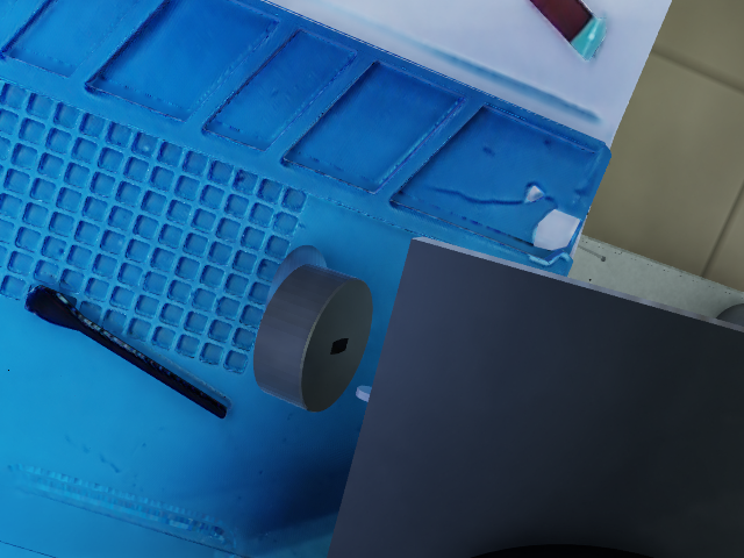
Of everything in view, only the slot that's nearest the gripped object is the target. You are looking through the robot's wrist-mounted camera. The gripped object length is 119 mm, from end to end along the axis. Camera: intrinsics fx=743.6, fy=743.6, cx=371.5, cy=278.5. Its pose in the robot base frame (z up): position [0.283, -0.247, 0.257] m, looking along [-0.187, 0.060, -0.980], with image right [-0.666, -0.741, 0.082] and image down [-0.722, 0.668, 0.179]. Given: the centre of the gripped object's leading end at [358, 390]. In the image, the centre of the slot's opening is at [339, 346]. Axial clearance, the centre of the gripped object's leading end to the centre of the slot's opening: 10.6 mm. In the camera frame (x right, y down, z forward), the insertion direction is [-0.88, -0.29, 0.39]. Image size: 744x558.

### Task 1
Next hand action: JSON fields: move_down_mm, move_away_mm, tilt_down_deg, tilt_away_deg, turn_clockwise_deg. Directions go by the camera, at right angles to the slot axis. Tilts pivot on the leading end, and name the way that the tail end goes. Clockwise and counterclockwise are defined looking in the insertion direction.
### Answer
{"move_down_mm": -8.8, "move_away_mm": 2.7, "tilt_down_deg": 1, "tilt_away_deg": -1, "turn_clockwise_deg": 0}

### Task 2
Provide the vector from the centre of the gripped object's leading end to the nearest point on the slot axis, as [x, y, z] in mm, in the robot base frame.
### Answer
[2.1, -7.7, -4.5]

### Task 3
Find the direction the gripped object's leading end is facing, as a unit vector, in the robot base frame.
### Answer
[0.72, 0.49, -0.48]

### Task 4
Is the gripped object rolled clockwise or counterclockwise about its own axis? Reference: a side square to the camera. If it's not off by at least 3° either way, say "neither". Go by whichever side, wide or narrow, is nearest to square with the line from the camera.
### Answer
counterclockwise

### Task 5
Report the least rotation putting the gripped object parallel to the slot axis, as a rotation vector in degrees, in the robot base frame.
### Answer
[-1, 1, 0]
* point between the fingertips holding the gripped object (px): [587, 474]
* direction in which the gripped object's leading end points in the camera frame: [-0.89, -0.28, 0.37]
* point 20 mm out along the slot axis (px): [406, 371]
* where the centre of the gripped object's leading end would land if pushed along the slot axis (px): [323, 376]
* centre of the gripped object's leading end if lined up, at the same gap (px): [374, 359]
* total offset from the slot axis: 9.2 mm
